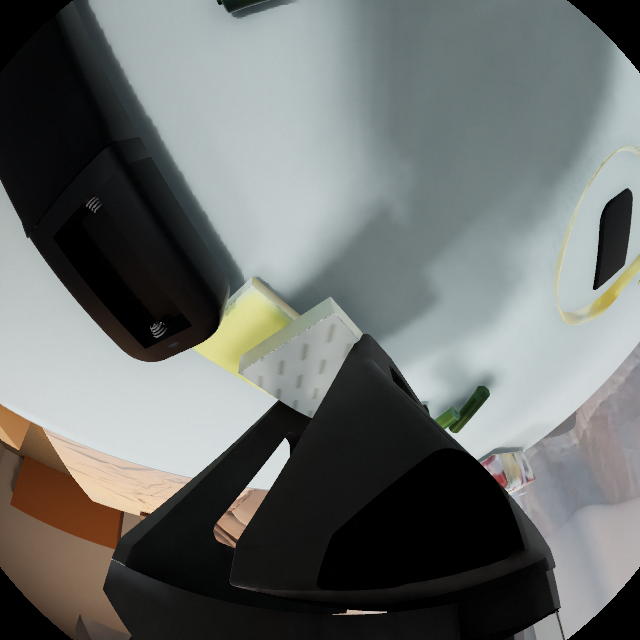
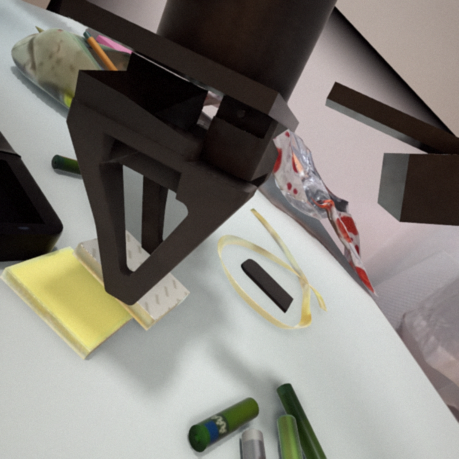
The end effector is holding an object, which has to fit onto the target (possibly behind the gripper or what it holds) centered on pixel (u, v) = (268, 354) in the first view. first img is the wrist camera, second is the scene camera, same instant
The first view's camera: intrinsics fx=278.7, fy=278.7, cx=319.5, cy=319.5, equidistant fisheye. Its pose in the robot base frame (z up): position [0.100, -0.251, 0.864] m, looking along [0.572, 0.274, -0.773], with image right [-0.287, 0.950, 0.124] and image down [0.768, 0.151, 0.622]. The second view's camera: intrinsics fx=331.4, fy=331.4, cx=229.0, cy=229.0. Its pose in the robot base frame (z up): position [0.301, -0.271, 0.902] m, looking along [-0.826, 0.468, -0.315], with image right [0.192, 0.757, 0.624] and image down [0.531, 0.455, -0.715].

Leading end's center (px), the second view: [131, 279]
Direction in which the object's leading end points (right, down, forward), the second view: [-0.61, 0.72, 0.33]
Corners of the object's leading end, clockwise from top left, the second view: [71, 254], [120, 239], [182, 301], [146, 331]
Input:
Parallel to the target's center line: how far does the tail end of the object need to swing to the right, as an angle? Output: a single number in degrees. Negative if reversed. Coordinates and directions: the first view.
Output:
+1
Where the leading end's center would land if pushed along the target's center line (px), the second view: [119, 295]
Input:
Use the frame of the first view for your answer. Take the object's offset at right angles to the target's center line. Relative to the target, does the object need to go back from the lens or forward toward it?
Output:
Back from the lens, 2 mm.
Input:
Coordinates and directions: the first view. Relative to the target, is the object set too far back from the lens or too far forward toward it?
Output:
Too far forward toward the lens, 2 mm.
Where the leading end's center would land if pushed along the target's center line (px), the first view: [323, 346]
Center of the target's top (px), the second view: [78, 291]
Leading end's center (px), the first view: [328, 369]
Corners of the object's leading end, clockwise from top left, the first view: [239, 355], [330, 295], [401, 378], [326, 415]
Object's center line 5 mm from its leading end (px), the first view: [330, 380]
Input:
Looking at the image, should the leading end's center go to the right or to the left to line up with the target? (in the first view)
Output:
Left
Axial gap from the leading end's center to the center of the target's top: 12 mm
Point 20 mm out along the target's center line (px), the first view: [267, 397]
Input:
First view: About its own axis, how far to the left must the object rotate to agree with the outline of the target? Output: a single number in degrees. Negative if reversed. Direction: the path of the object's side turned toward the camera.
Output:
+4
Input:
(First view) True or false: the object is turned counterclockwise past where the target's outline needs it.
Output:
False
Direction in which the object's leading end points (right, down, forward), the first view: [-0.10, -0.62, 0.77]
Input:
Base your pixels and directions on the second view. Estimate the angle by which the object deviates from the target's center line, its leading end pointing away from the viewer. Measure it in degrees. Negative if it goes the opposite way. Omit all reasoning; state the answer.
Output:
+1
